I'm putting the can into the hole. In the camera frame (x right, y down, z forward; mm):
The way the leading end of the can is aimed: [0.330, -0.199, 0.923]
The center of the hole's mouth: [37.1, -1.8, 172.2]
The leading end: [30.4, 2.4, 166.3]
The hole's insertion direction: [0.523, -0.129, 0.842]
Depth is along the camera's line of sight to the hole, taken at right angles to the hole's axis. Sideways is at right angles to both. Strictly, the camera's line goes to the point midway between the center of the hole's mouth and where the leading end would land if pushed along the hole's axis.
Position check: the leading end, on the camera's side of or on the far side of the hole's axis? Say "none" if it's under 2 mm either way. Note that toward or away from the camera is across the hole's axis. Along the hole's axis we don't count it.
far side
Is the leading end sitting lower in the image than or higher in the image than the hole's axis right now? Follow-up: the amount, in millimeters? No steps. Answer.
lower, 2.0 mm
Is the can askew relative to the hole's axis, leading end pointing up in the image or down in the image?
up
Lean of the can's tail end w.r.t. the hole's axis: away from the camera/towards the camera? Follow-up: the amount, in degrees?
towards, 10°
